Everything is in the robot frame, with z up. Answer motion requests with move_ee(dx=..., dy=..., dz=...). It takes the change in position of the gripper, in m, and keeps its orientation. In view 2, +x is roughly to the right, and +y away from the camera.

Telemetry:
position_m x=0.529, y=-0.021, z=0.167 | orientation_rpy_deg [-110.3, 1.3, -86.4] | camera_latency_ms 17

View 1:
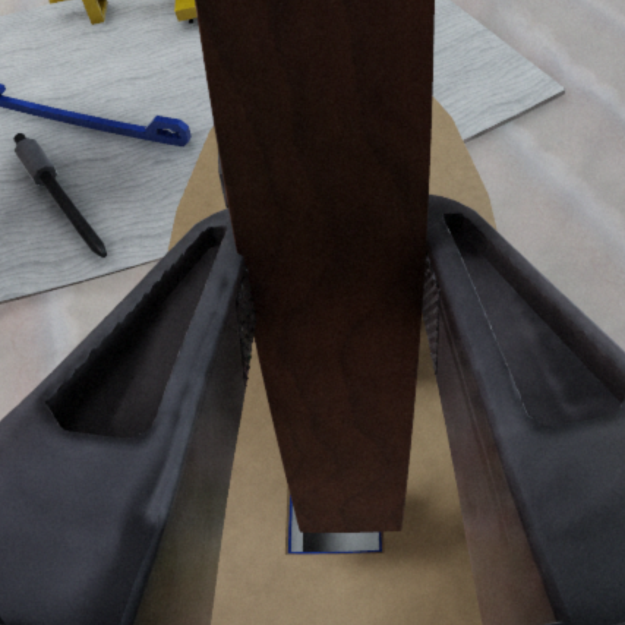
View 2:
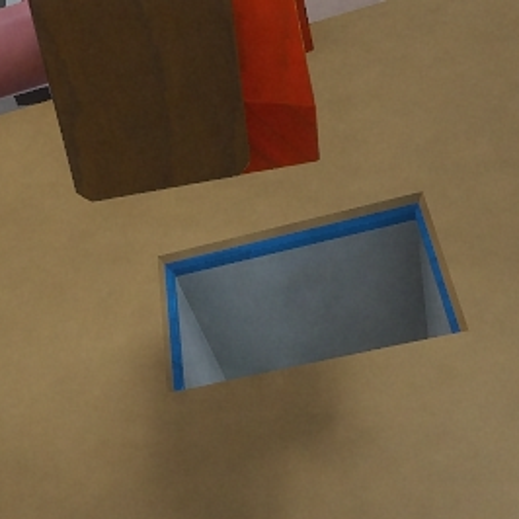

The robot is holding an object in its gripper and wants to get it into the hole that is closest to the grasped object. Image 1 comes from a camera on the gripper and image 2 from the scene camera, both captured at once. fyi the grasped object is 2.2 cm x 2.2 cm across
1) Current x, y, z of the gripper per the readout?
x=0.529, y=-0.021, z=0.167
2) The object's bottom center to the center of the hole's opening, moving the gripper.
move_ee(dx=0.006, dy=0.006, dz=-0.029)
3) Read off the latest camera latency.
17 ms
